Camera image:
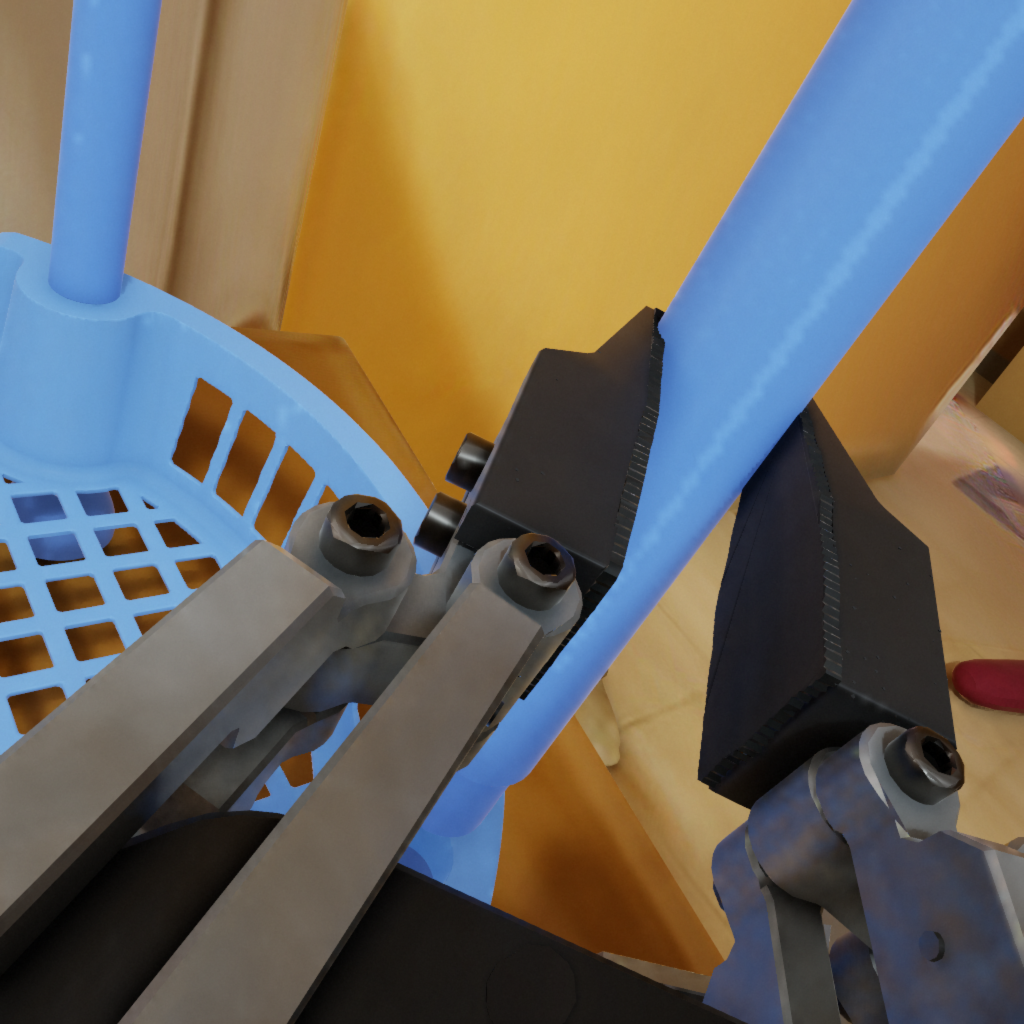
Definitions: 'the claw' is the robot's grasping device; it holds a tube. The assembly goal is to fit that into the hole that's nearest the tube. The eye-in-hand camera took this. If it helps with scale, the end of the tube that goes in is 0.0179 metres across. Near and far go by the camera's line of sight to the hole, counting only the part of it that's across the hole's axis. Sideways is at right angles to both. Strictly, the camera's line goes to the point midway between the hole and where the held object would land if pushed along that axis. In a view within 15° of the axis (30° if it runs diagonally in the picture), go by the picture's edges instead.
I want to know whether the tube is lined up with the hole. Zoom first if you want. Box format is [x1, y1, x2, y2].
[280, 700, 500, 920]
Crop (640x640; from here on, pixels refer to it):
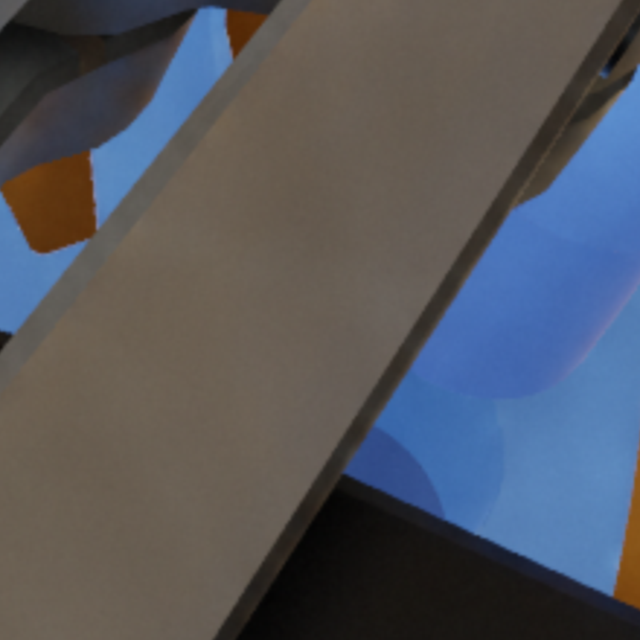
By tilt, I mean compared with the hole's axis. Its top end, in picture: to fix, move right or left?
left
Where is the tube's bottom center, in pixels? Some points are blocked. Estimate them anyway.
(467, 280)
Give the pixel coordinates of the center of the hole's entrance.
(374, 436)
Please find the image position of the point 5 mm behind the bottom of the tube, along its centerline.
(496, 237)
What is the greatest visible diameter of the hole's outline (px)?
274
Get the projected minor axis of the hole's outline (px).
237
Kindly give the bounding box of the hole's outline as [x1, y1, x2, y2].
[240, 315, 503, 566]
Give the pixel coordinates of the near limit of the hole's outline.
(313, 545)
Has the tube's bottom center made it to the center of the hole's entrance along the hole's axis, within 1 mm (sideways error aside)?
no
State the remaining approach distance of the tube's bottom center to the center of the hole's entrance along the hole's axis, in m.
0.0185 m
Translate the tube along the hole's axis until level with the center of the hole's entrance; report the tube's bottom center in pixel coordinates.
(381, 434)
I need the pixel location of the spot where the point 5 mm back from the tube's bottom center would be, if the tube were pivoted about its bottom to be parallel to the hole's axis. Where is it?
(492, 235)
